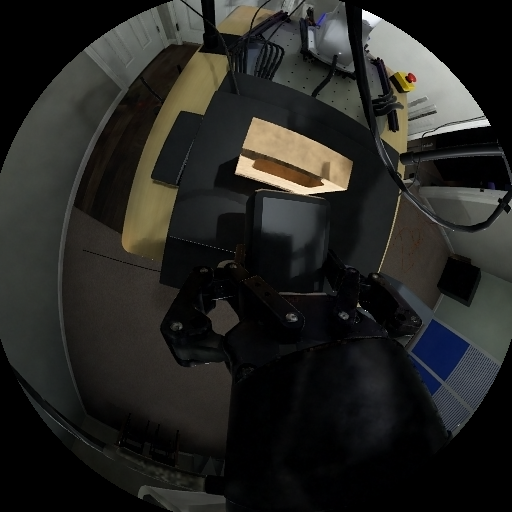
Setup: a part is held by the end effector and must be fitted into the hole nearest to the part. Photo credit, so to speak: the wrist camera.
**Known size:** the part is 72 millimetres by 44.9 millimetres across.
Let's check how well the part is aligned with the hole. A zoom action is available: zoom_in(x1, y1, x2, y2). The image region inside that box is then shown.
zoom_in(200, 130, 430, 360)
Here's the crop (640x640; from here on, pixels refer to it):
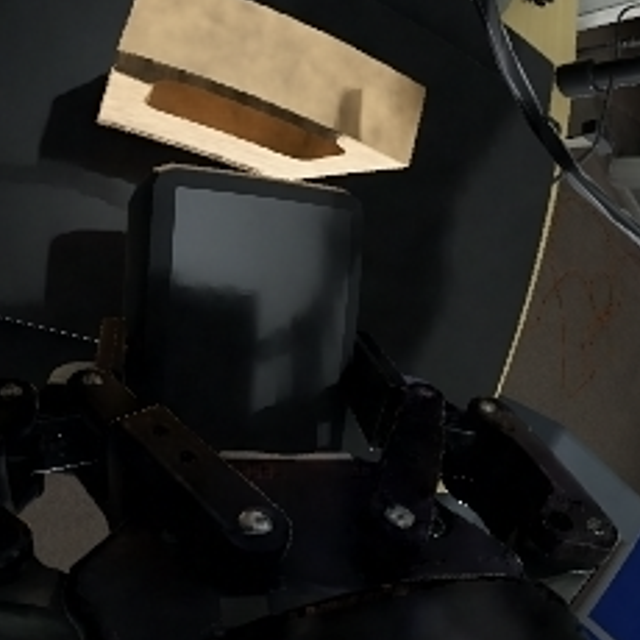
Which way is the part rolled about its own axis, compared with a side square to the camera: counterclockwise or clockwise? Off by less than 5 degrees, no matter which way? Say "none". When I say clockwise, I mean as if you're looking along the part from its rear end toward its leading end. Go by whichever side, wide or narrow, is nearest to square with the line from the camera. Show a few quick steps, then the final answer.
Across its leading end, its midline runs from (150, 171) to (328, 195)
Square to the camera, that would run from (150, 178) to (339, 190)
So it's rolled about 20° clockwise
=> Clockwise
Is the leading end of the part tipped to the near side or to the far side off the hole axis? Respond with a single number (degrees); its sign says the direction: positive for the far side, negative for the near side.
+3
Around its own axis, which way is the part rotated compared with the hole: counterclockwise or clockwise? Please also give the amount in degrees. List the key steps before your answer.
Across its leading end, its midline runs from (150, 171) to (328, 195)
Matched to the hole, that would run from (150, 171) to (328, 195)
So it's rolled about 0°
=> 0 degrees
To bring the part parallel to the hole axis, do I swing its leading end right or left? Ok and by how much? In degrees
13 degrees right
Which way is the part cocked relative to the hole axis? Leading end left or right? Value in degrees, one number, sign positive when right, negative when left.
-13
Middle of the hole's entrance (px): (242, 123)
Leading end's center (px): (244, 182)
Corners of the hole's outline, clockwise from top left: (159, 75), (355, 152), (300, 162), (140, 105)
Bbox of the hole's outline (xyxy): [140, 75, 355, 162]
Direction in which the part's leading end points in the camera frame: [0.06, -0.99, -0.14]
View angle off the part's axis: 79 degrees
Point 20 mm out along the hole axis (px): (227, 172)
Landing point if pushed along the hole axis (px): (265, 112)
